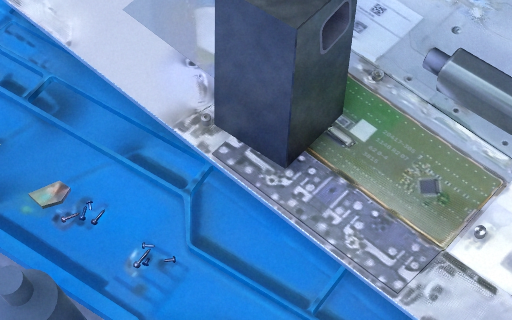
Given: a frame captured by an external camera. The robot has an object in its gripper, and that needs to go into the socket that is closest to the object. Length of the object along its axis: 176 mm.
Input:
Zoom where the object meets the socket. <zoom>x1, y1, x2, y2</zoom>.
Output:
<zoom>202, 0, 512, 310</zoom>
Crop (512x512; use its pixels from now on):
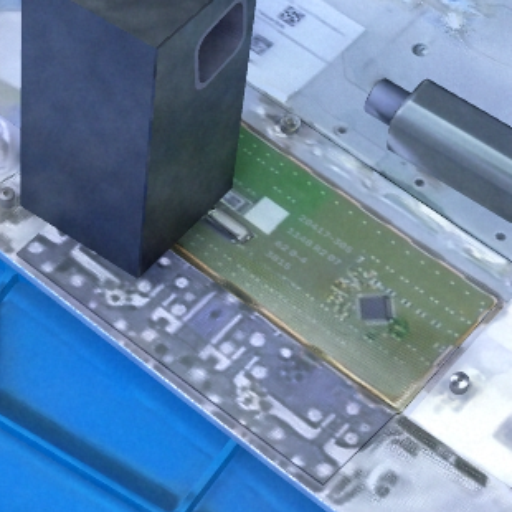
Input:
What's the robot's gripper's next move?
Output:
Shift the object 7.1 mm down in the image and 6.8 mm toward the camera. Then guide it straight in.
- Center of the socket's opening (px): (221, 42)
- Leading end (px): (374, 94)
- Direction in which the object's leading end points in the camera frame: [-0.77, -0.52, 0.37]
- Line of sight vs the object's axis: 73 deg
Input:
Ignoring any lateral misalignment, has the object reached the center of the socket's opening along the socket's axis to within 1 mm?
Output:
No
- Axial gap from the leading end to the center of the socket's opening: 39.7 mm
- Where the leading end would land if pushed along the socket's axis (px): (243, 22)
